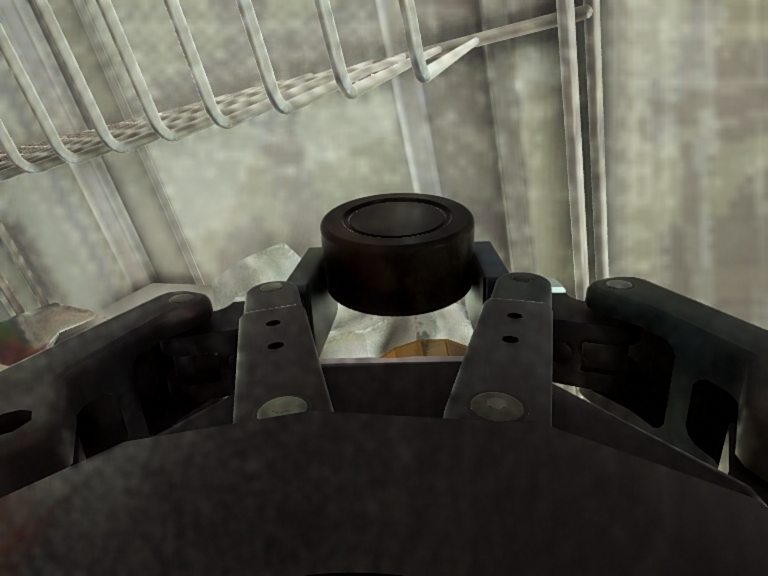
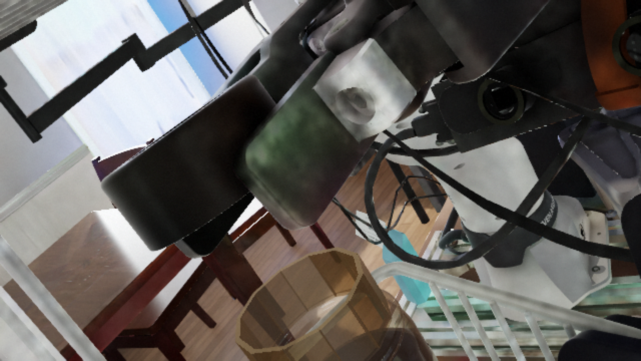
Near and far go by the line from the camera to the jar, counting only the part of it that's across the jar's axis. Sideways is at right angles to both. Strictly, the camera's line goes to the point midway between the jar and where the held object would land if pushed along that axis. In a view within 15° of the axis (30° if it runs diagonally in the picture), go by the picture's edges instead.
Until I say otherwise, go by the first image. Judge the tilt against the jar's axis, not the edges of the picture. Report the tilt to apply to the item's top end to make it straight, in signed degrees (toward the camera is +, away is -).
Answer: -4°

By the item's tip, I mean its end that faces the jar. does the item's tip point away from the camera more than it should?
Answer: yes

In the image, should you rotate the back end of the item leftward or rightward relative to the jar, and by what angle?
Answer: Leftward, 10°

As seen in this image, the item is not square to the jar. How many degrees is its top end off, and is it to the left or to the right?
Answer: 10 degrees, to the right
